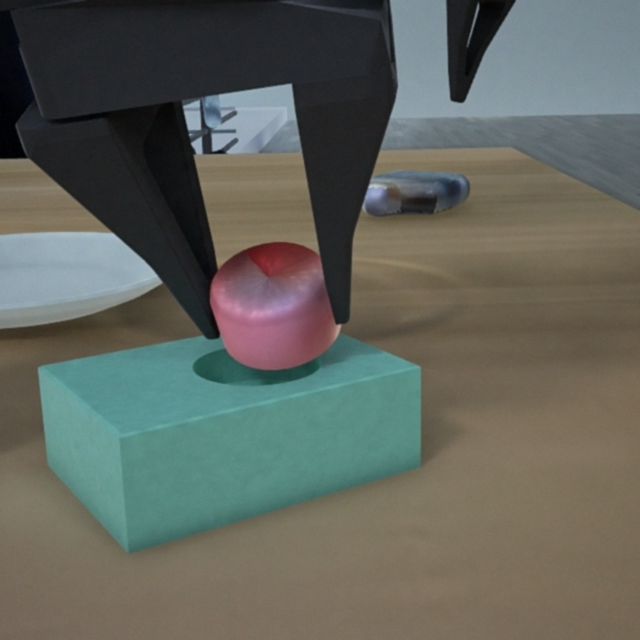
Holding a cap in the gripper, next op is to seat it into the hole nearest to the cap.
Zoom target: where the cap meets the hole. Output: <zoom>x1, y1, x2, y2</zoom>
<zoom>120, 200, 410, 490</zoom>
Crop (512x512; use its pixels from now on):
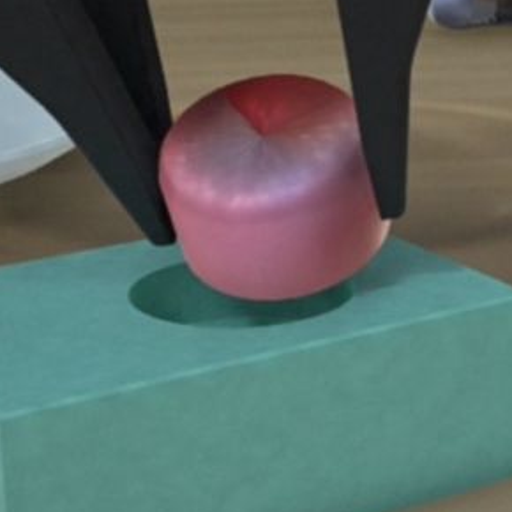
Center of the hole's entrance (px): [242, 289]
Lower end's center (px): [285, 223]
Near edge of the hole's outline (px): [241, 328]
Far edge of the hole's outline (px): [242, 255]
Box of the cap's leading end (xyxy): [182, 153, 391, 300]
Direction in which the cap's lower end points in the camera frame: [0.17, 0.74, 0.66]
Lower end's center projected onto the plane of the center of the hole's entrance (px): [287, 275]
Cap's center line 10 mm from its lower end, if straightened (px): [283, 158]
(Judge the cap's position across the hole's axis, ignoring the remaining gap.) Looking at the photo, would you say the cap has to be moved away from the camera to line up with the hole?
No
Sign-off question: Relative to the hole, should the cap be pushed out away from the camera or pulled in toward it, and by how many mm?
In toward the camera, 6 mm
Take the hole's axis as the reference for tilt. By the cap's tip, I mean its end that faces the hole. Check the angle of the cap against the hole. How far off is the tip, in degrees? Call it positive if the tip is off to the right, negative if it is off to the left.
+10°
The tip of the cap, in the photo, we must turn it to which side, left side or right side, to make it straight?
left
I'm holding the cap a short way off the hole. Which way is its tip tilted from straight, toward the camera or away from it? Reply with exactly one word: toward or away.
away
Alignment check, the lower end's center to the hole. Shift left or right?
Left
